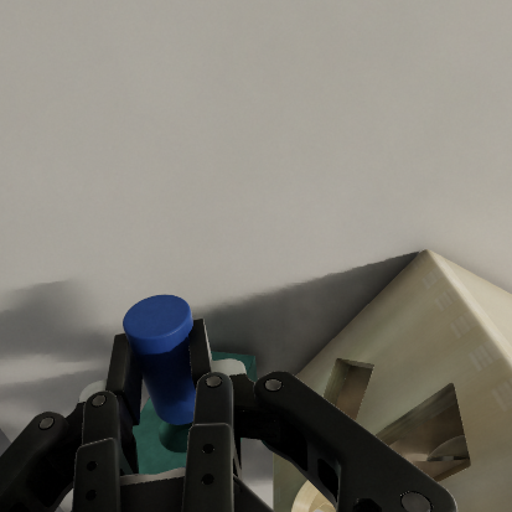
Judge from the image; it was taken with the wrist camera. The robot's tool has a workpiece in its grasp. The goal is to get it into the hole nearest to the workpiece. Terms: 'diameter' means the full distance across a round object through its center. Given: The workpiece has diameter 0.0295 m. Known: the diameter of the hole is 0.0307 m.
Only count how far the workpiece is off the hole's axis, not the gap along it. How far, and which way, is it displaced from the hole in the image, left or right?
2.8 mm right
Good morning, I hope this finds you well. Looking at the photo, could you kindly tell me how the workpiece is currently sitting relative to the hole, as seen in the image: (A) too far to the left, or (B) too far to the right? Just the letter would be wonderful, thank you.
B
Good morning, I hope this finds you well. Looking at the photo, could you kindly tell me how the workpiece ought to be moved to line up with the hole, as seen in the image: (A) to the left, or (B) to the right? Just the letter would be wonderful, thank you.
A
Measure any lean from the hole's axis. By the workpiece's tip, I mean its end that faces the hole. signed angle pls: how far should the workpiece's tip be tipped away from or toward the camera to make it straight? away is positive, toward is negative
-5°
